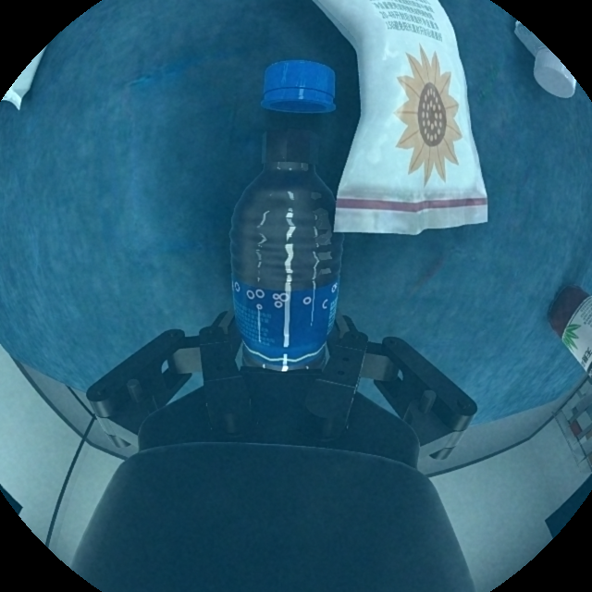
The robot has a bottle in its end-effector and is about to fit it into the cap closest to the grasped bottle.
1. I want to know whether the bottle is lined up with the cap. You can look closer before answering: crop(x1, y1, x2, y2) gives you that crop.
crop(160, 60, 410, 310)
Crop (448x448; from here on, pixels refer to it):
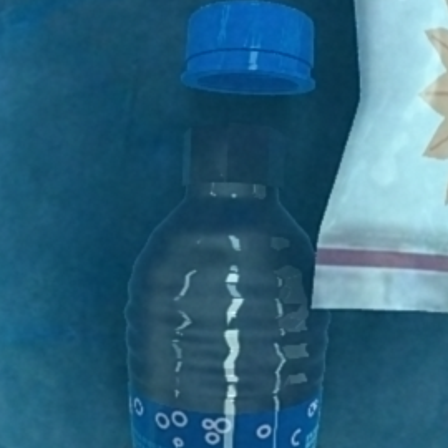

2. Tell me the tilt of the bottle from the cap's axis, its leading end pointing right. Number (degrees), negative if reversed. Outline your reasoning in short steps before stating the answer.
Leading end at (234, 133)
50 mm back along its center line: (227, 316)
If it were straight, that would be at (226, 310)
The difference has a component of 1.8 px right
At about 3.58 px/mm, that's 1.8 / 3.58 = 0.5 mm
Its back end leans asin(0.5 / 50) = 1° that way, so its leading end points left
Answer: -1

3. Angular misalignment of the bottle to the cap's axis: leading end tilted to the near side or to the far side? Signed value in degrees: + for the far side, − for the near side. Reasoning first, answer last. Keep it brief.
Leading end at (234, 133)
50 mm back along its center line: (227, 316)
If it were straight, that would be at (226, 310)
The difference has a component of 6.7 px to the near side
At about 1.13 px/mm, that's 6.7 / 1.13 = 5.9 mm
Its back end leans asin(5.9 / 50) = 7° that way, so its leading end points to the far side
Answer: +7

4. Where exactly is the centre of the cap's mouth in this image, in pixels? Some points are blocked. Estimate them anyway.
(247, 83)

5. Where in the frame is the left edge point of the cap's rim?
(196, 82)

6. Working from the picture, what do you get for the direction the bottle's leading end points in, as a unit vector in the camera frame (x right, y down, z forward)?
[0.04, -0.90, -0.44]

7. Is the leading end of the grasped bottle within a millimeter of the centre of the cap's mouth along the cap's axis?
no

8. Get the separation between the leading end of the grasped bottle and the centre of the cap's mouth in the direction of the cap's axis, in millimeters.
13.2

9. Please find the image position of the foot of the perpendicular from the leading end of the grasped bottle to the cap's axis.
(244, 132)

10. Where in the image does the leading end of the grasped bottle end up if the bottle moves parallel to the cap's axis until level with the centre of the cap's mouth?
(237, 86)
